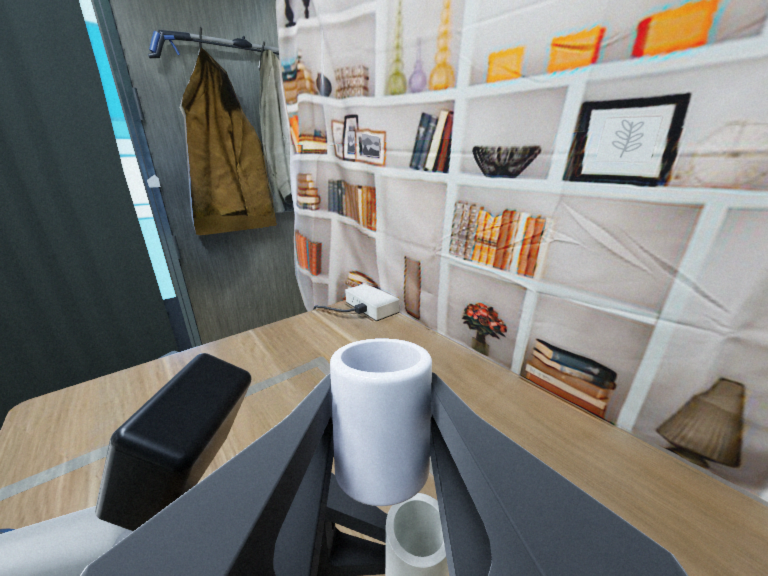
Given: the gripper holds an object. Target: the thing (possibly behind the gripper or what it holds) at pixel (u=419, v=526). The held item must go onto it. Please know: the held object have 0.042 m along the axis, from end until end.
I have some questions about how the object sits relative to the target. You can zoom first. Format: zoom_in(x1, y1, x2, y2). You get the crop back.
zoom_in(220, 256, 540, 576)
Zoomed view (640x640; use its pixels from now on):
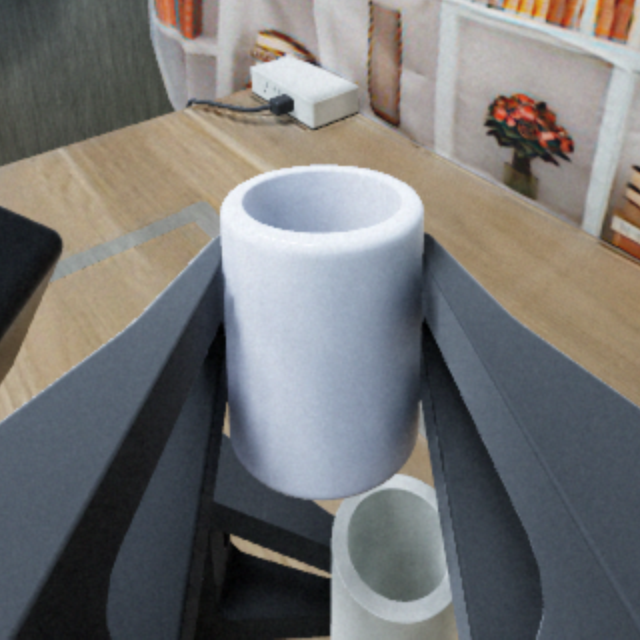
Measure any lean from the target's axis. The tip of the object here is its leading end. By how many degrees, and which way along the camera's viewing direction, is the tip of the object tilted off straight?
12° toward the camera
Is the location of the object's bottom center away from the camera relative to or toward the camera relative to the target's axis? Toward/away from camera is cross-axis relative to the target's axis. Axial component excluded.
Away
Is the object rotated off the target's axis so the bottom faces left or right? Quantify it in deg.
Right, 1°
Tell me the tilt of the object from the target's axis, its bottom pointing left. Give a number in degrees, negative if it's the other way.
-1
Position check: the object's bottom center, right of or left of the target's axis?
Left
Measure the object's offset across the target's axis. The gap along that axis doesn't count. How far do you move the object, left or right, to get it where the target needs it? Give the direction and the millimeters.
14.3 mm right
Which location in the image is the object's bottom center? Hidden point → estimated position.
(324, 421)
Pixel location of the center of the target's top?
(398, 540)
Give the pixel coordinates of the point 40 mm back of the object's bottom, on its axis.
(322, 209)
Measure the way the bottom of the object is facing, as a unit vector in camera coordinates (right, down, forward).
[0.01, 0.98, 0.18]
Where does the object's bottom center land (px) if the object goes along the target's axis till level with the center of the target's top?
(325, 528)
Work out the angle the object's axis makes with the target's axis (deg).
12°
